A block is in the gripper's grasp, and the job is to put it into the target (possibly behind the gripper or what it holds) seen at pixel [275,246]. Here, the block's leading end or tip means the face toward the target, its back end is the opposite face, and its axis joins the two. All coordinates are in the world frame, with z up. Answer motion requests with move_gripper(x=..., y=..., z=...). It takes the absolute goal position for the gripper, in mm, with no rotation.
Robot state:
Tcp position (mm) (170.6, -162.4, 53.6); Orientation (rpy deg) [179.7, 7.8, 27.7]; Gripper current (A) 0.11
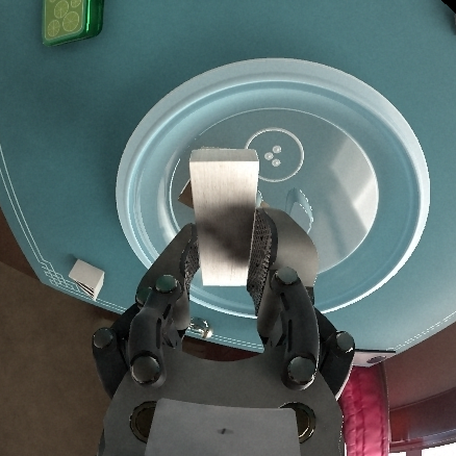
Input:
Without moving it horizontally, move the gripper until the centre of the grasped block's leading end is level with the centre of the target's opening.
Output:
move_gripper(x=170.6, y=-162.4, z=43.9)

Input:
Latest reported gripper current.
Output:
0.11 A

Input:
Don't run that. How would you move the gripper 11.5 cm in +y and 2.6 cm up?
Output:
move_gripper(x=170.6, y=-47.4, z=79.6)
